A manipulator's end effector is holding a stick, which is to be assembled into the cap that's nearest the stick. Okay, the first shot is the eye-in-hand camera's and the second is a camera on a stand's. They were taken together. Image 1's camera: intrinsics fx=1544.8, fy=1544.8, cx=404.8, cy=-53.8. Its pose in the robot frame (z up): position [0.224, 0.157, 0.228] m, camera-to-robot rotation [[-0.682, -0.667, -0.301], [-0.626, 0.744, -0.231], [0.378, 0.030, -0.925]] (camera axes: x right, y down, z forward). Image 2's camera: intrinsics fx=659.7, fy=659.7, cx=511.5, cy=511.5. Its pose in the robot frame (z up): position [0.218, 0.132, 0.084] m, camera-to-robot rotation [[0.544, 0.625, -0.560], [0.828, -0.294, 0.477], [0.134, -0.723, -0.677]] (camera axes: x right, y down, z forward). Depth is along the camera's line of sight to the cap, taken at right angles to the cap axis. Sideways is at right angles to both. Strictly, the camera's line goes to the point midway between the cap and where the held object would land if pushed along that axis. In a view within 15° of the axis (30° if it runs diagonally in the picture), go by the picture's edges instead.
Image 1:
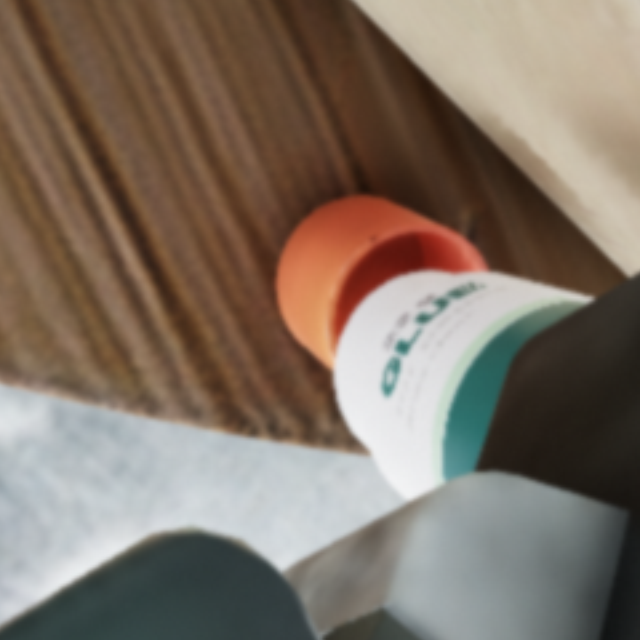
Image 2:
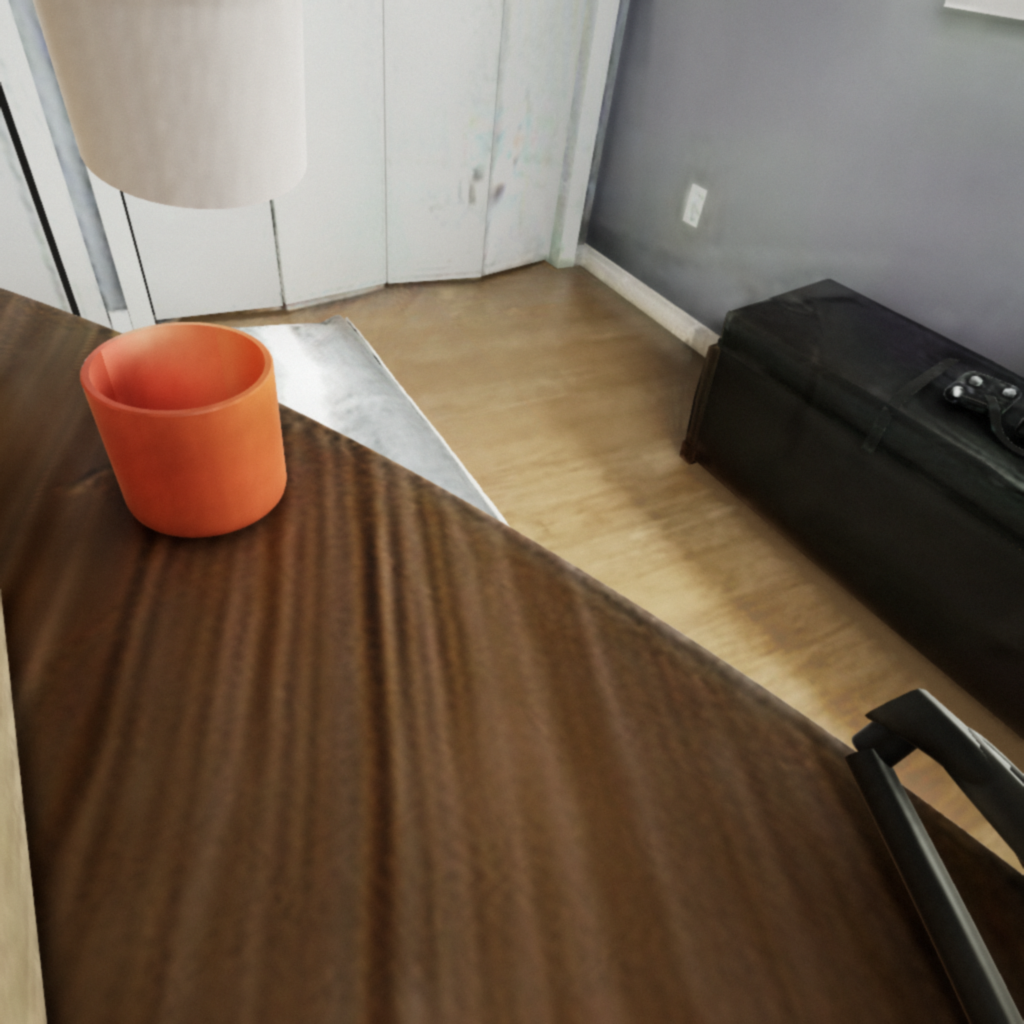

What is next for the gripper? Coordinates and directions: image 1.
Swing the stick's rear end 7° to the right and 9° toward the bottom of the picture, pivoting on its leading end. Move the stick 11 mm to the right and 3 mm toward the bottom of the picture. Then push it straight in.

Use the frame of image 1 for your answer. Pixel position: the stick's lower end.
[429, 369]

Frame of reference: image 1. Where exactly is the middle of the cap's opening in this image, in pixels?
[413, 315]

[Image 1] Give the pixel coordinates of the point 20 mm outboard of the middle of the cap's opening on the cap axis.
[471, 354]

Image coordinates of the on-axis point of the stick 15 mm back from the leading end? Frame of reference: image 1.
[466, 388]

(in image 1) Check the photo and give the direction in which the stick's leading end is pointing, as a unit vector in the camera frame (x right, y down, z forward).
[-0.26, 0.12, 0.96]

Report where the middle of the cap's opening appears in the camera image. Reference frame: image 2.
[180, 364]

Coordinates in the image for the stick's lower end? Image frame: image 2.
[198, 150]

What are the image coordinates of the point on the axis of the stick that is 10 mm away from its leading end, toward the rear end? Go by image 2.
[182, 50]

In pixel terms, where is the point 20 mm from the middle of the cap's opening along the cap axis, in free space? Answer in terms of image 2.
[148, 229]

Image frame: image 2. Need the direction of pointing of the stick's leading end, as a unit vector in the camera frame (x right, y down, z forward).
[-0.21, 0.58, 0.78]

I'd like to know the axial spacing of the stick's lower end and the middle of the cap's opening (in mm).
32

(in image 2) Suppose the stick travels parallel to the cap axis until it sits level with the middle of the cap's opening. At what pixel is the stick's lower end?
[239, 391]

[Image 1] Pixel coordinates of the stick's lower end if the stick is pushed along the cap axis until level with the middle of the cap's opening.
[339, 304]

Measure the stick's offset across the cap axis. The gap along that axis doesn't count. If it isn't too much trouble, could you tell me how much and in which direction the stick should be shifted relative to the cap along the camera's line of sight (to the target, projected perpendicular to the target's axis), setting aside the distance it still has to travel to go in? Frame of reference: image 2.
9 mm away from the camera

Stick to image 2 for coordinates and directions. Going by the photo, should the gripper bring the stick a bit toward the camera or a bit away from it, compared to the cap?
A bit away from the camera, 9 mm.
